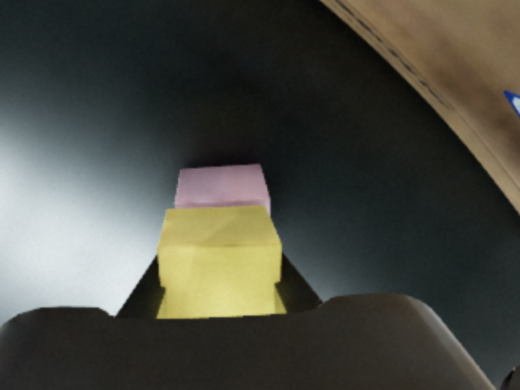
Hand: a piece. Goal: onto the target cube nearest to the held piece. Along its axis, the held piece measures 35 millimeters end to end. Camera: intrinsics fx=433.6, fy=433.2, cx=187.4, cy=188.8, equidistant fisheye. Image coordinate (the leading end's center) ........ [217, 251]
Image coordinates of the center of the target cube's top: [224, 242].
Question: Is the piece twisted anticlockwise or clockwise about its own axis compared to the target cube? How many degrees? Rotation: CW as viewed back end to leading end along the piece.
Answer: clockwise, 1.8°
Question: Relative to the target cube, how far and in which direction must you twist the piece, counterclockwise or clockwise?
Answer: Twist it 1.8° counterclockwise.
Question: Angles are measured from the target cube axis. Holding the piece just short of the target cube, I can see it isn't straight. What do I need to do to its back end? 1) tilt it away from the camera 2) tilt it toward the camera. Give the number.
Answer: 1
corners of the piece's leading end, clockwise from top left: [166, 208], [265, 204], [264, 289], [173, 293]
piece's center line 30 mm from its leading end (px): [219, 291]
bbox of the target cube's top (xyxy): [173, 197, 271, 282]
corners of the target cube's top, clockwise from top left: [173, 203], [271, 197], [270, 277], [183, 282]
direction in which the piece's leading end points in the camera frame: [0.04, -0.27, 0.96]
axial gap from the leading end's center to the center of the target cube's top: 5.1 mm
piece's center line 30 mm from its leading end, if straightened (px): [219, 302]
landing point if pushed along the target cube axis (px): [217, 243]
